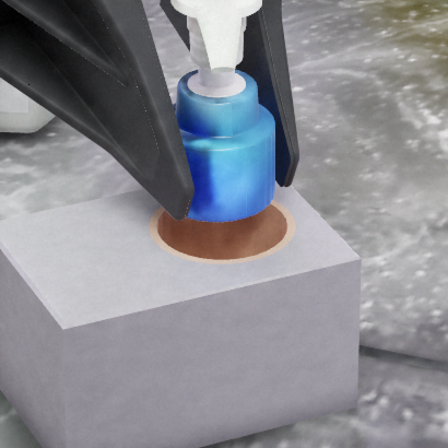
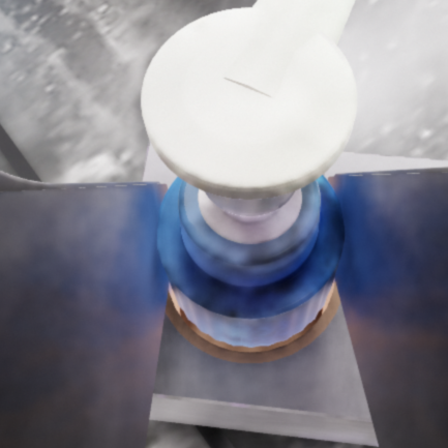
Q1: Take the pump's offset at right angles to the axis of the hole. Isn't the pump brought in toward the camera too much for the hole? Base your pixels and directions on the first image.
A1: No
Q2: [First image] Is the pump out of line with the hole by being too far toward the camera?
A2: No
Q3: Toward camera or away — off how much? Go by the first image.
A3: 2 mm away from the camera.
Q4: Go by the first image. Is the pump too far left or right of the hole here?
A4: left
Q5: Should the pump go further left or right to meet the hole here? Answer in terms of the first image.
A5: right
